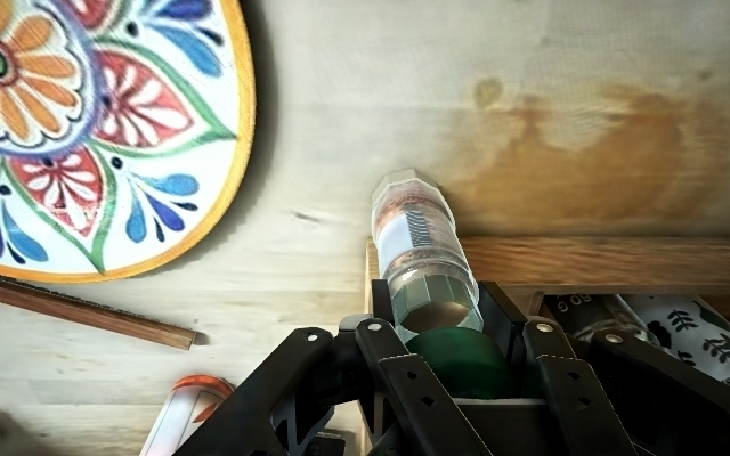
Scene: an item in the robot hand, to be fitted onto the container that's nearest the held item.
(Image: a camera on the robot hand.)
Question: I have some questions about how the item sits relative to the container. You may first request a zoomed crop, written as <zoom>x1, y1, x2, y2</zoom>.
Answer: <zoom>330, 250, 530, 450</zoom>
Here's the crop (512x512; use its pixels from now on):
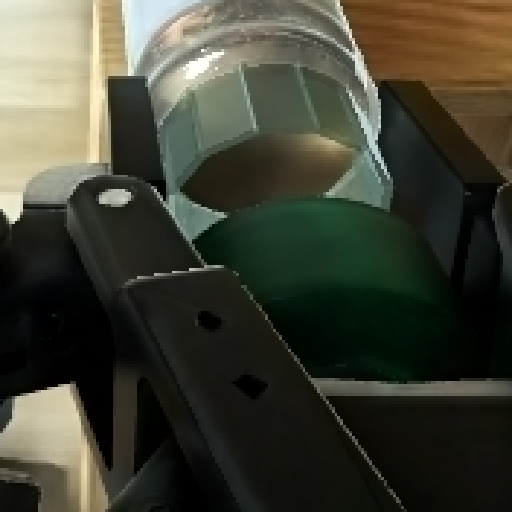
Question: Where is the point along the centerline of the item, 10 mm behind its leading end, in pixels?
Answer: [314, 366]
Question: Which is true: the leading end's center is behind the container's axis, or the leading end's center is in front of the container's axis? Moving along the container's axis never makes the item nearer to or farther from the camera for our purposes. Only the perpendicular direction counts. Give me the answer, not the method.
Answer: Behind
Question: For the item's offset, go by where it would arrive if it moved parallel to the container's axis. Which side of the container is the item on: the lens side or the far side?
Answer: the far side
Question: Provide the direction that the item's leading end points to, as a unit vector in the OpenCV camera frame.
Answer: [0.00, -0.45, 0.89]
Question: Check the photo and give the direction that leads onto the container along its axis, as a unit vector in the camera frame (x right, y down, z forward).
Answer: [-0.03, -0.52, 0.86]
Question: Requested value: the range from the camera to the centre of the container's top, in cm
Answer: 15.5 cm
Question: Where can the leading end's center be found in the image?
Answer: [300, 306]
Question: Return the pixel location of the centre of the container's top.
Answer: [277, 211]
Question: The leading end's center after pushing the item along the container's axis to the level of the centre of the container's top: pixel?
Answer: [279, 224]
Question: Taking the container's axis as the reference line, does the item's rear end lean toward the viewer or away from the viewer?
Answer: Toward
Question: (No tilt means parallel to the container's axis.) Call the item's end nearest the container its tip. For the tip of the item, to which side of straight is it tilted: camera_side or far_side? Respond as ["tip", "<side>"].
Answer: ["tip", "far_side"]
